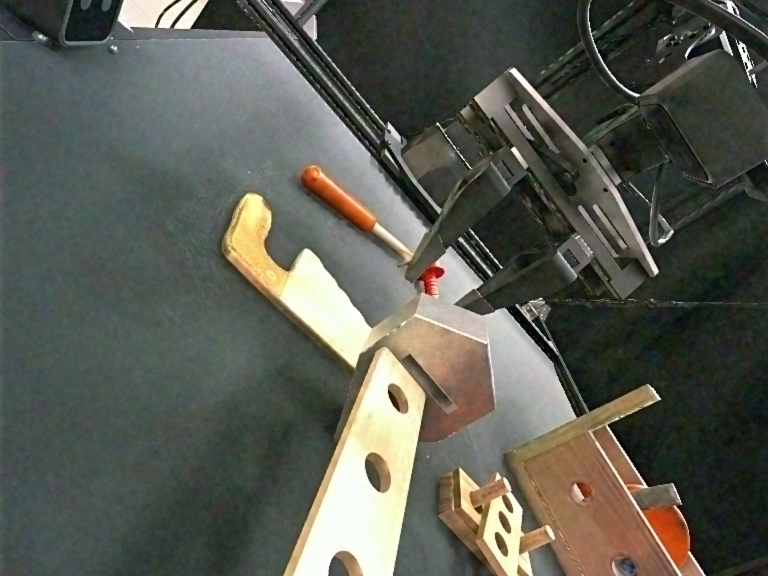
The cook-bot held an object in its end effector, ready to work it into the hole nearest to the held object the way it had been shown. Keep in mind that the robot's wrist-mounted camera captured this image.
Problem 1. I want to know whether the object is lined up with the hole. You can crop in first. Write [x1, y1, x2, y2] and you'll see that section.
[230, 256, 550, 576]
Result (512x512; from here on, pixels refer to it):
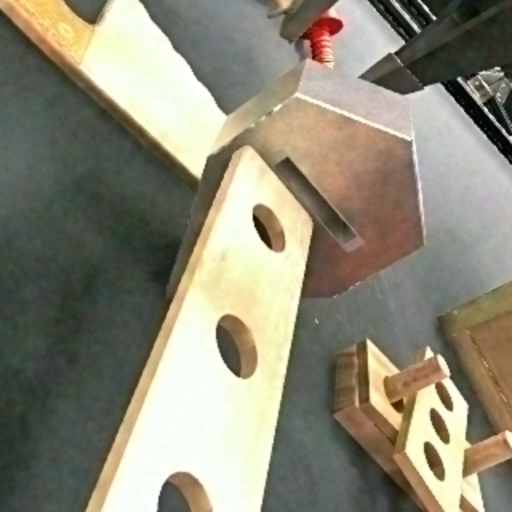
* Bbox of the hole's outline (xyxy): [273, 156, 357, 245]
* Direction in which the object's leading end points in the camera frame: [0.19, -0.38, 0.90]
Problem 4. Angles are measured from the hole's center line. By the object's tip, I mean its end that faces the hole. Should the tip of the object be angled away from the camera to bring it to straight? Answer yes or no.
yes
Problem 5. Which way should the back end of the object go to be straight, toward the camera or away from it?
Toward the camera, by 3°.
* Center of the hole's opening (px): (315, 201)
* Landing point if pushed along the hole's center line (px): (276, 180)
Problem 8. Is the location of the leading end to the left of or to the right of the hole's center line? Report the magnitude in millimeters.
Left, 11.6 mm
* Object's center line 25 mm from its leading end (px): (258, 243)
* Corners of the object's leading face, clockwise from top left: (235, 150), (248, 141), (313, 219), (300, 226)
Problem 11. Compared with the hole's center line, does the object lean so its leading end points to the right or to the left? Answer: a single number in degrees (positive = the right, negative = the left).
0
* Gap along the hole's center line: 2.3 mm
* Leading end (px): (274, 185)
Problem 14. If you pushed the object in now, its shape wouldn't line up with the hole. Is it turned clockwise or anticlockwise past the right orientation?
It's turned clockwise past it.
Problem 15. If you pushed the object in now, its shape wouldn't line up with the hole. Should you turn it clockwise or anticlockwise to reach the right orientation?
Turn it anticlockwise.
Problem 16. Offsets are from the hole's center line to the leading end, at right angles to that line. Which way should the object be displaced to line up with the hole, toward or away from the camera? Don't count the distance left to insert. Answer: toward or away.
away
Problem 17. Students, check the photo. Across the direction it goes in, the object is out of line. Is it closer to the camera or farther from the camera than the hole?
Closer
